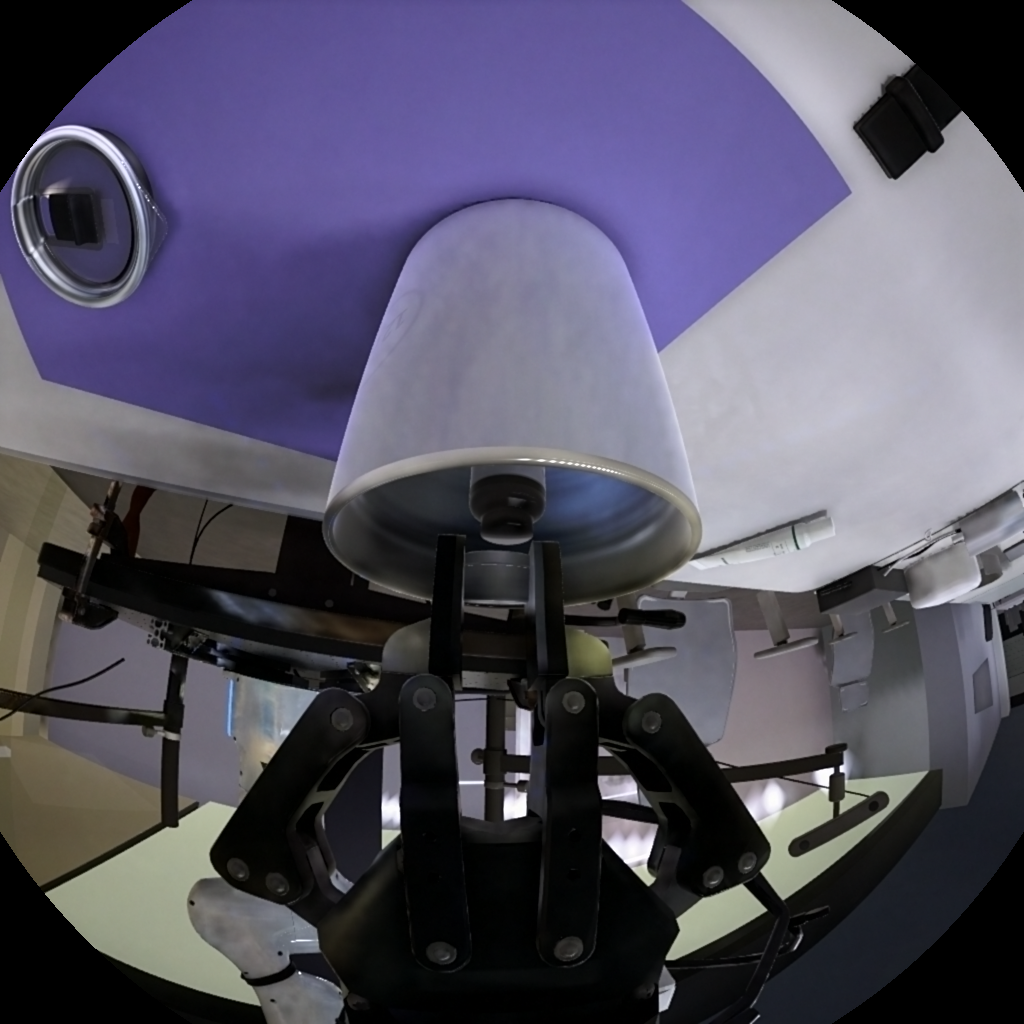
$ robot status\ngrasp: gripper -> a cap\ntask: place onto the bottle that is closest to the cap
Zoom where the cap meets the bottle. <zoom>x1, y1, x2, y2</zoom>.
<zoom>440, 490, 560, 610</zoom>
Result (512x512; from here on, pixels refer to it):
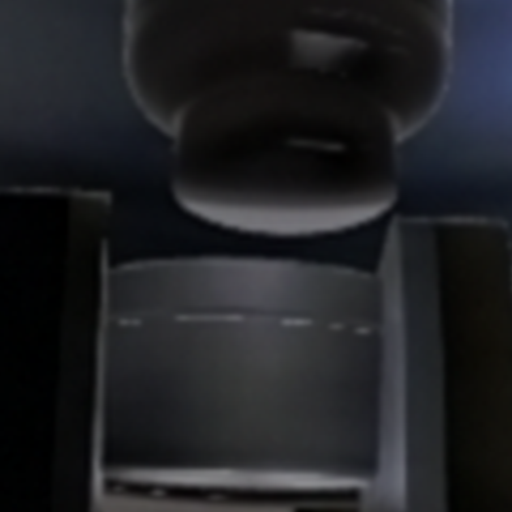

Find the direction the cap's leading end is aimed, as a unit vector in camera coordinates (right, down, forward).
[0.02, -0.96, 0.28]

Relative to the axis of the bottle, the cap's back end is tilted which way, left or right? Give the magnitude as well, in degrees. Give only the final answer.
0°

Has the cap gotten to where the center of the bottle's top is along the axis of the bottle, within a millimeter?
No

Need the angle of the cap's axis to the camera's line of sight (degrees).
80

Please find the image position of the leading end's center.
(244, 286)

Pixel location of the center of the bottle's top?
(284, 189)

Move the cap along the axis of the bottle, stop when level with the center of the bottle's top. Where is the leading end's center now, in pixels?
(247, 189)

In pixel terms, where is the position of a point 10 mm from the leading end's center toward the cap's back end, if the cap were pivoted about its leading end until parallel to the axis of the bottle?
(241, 424)

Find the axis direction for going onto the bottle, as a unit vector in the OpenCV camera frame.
[0.01, -0.89, 0.46]

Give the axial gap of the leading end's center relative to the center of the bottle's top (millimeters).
7

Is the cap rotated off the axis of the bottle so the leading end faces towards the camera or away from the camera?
Towards
